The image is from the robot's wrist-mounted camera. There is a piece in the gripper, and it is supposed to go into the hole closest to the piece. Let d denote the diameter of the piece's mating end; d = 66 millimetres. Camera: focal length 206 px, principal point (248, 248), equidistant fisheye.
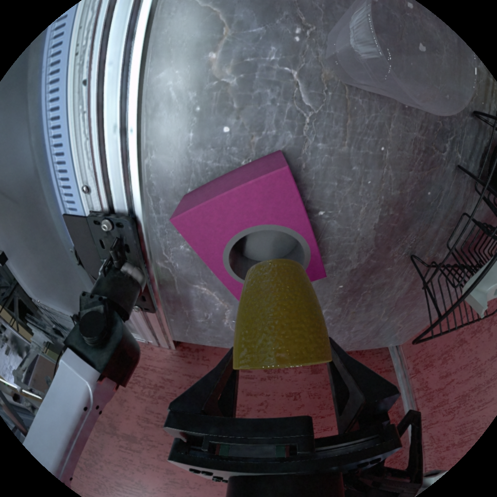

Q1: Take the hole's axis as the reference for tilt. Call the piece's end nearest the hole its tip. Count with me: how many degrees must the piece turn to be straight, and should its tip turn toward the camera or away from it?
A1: 15 degrees, away from the camera.
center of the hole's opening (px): (267, 261)
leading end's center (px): (275, 272)
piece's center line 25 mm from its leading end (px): (277, 300)
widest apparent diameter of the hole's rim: 76 px
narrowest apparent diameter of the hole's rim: 55 px
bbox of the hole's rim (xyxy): [228, 230, 304, 285]
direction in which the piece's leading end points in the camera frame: [-0.02, -0.82, 0.57]
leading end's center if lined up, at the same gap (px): (267, 273)
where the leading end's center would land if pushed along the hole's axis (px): (274, 260)
